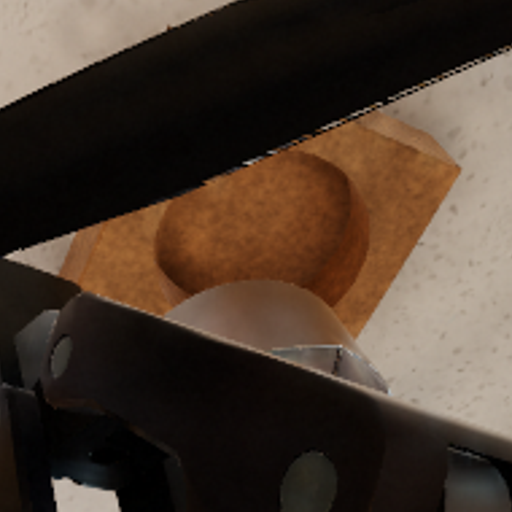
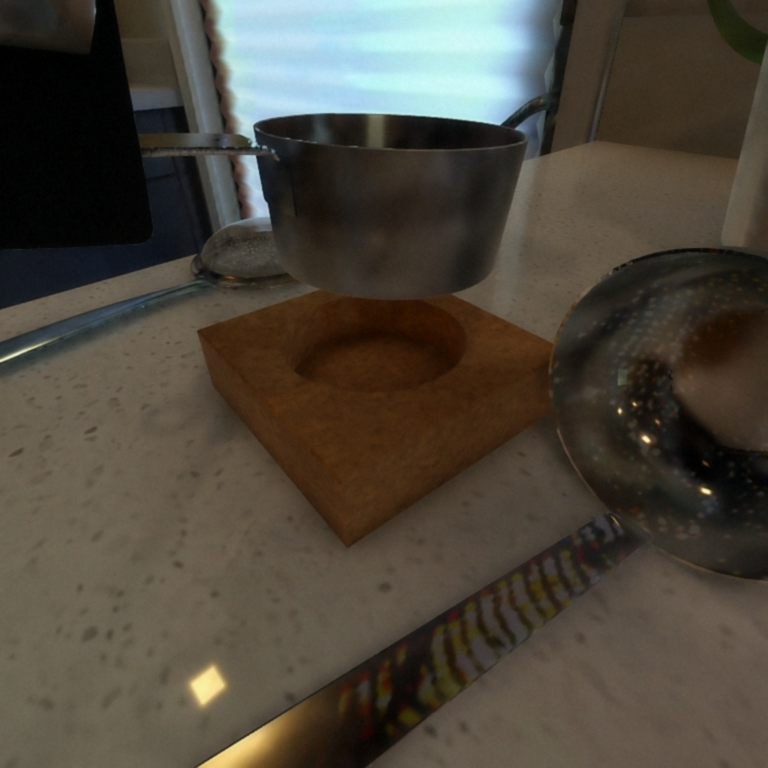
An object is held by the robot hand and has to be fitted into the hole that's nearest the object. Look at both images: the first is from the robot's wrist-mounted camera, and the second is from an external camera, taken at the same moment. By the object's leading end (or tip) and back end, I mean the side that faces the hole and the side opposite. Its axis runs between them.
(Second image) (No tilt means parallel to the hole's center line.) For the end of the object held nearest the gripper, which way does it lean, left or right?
right

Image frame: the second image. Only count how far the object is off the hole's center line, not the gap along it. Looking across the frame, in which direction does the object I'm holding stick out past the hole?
To the right.

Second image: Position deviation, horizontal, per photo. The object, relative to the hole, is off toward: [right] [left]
Right

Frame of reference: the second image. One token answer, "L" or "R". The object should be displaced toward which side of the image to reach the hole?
L

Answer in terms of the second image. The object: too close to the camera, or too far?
Too close

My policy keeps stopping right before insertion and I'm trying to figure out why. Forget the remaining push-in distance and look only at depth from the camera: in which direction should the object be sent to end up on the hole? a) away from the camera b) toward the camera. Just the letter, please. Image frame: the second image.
a

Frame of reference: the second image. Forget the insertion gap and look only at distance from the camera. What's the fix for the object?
Move it away from the camera.

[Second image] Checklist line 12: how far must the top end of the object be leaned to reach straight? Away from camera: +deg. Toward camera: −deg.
-2°
